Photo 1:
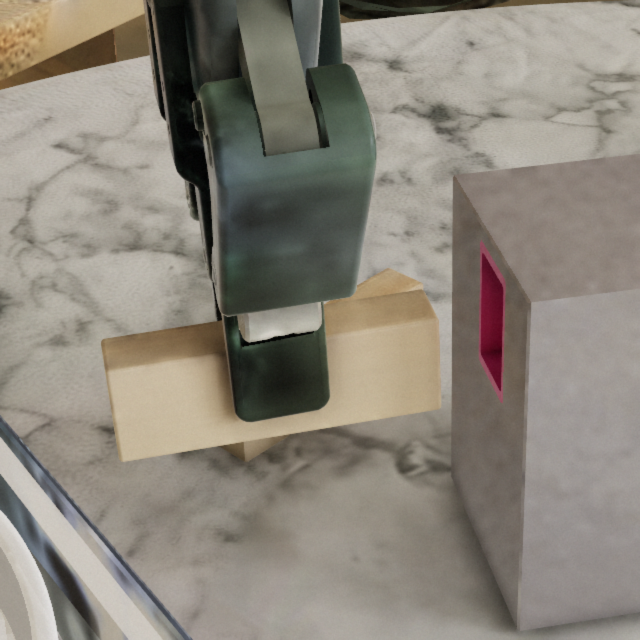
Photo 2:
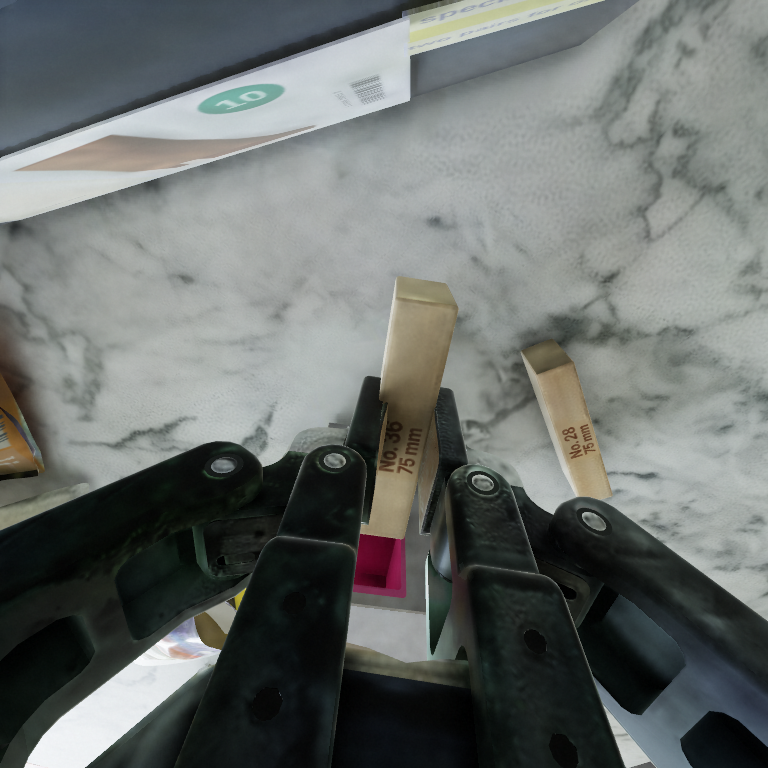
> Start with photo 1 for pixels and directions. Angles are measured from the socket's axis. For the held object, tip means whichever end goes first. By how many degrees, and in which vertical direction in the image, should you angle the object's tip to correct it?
1.7° down

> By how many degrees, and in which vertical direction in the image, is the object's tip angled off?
1.7° up

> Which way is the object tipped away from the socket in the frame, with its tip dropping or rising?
rising

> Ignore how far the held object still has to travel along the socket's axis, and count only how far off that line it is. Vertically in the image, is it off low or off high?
Low

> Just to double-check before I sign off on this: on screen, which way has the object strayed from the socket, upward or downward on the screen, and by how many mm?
Downward, 4.4 mm

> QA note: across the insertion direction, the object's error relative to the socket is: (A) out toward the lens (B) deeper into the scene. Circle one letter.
B
